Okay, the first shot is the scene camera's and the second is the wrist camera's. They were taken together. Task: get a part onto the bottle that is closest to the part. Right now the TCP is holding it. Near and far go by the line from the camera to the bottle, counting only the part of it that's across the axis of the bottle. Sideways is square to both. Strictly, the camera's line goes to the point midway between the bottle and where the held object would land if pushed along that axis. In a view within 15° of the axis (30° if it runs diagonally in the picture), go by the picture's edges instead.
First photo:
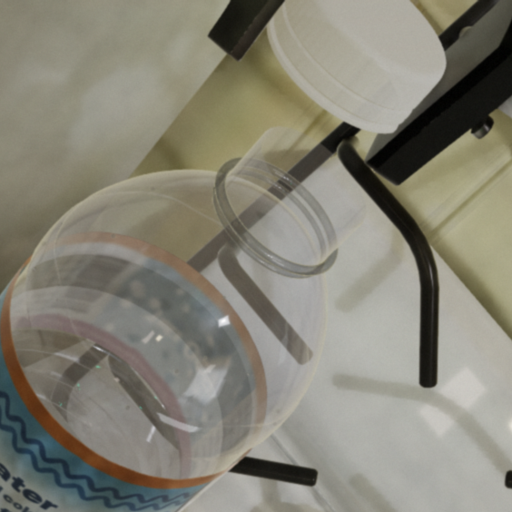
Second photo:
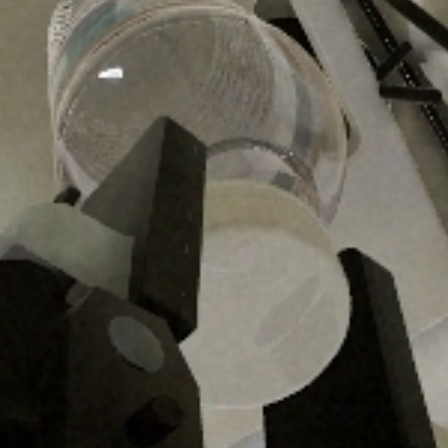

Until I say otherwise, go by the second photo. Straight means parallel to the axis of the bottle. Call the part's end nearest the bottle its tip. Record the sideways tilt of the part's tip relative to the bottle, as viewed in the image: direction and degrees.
Right, 6.2°
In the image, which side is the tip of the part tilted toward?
Right
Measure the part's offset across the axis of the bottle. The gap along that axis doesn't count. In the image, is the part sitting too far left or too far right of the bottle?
Left
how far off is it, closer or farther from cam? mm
closer, 8.2 mm
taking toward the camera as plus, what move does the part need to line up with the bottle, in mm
-8.2 mm
